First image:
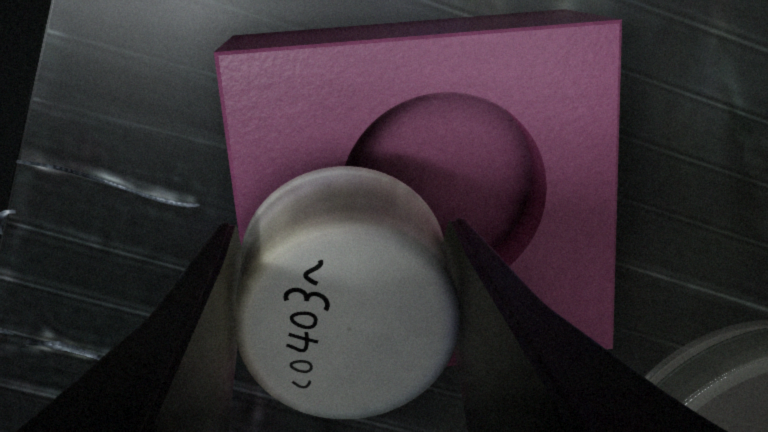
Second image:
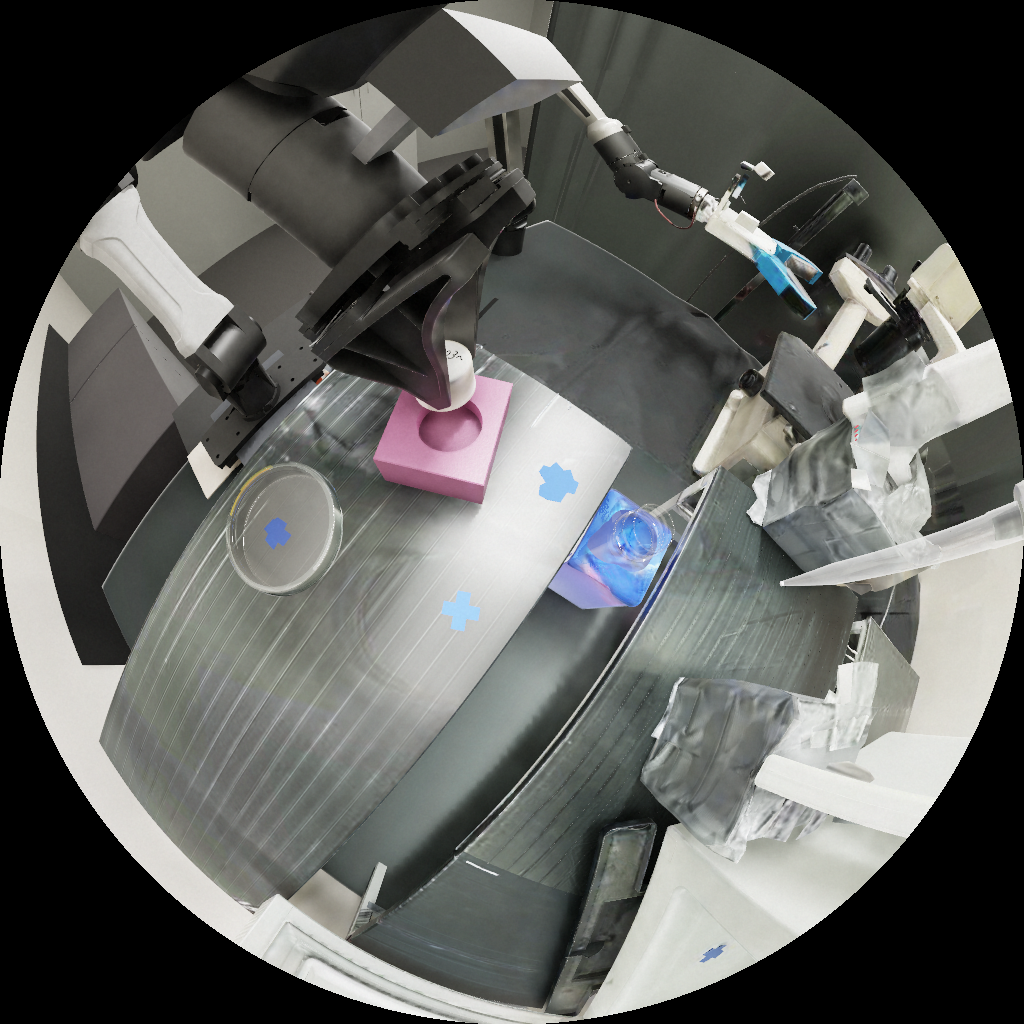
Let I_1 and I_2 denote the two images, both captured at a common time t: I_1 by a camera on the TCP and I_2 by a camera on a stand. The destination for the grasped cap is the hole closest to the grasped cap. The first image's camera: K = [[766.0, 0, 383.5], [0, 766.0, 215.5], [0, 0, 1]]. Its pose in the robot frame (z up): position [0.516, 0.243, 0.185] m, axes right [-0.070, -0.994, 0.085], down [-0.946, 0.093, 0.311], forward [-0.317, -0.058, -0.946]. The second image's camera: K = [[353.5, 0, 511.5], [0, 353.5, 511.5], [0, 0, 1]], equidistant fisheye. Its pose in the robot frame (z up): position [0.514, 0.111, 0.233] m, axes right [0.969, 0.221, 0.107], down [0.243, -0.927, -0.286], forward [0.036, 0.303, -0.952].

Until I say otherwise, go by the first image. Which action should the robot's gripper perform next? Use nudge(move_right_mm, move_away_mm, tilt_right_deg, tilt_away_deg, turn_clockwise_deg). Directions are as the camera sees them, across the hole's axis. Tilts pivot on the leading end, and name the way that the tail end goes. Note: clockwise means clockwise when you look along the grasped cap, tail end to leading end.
nudge(23.1, -4.8, 1, -4, 0)
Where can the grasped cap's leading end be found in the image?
[344, 262]
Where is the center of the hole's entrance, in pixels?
[444, 196]
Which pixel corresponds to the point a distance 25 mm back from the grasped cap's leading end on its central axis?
[349, 327]
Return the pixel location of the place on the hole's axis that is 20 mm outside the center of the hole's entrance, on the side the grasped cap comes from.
[461, 228]
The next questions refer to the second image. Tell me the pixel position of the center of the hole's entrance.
[449, 422]
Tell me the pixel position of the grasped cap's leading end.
[444, 386]
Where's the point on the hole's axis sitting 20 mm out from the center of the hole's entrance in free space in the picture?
[447, 404]
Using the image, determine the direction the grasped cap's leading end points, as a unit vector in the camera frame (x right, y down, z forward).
[-0.03, 0.31, 0.95]
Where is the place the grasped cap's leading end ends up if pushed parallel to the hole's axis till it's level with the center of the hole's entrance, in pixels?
[445, 392]
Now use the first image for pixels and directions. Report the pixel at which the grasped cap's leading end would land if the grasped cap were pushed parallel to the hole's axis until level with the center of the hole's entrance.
[342, 249]
